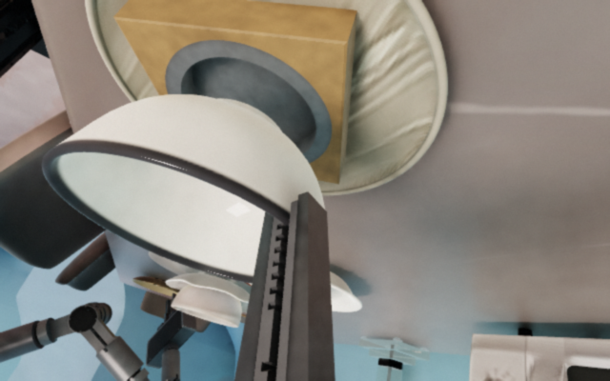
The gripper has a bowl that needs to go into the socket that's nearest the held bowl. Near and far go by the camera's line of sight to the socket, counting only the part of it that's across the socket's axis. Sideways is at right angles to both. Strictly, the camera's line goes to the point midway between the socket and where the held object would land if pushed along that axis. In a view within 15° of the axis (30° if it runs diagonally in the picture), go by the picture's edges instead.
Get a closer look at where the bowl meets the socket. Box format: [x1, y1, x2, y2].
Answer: [100, 0, 460, 360]
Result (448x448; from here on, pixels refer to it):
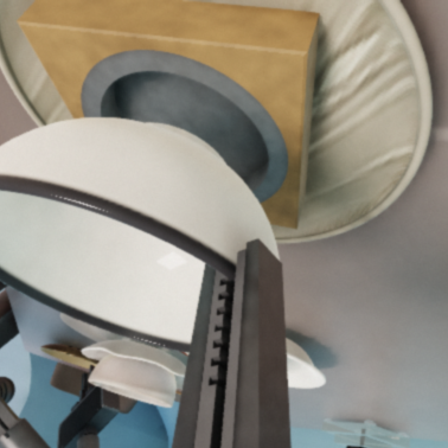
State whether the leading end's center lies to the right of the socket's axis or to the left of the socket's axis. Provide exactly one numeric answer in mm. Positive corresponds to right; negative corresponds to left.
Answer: 0.2
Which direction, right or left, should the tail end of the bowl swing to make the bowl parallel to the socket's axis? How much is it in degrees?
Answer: right, 0.3 deg
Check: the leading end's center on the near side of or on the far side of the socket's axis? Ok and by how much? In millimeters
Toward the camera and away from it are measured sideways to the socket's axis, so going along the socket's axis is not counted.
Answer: near side, 13.0 mm
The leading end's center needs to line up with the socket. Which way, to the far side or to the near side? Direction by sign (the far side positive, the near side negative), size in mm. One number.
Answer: 13.0
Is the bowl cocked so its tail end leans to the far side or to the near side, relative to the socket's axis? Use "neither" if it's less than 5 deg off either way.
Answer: neither
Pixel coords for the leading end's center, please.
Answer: [176, 166]
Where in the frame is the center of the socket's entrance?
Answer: [184, 146]
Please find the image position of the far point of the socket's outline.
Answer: [166, 187]
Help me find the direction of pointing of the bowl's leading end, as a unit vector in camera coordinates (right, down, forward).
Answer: [0.25, -0.83, 0.50]
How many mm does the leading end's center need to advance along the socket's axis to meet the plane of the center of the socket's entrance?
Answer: 21.3 mm
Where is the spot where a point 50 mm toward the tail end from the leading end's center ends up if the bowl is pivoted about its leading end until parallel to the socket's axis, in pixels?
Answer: [126, 273]
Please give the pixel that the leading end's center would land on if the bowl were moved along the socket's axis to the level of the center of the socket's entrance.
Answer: [193, 130]
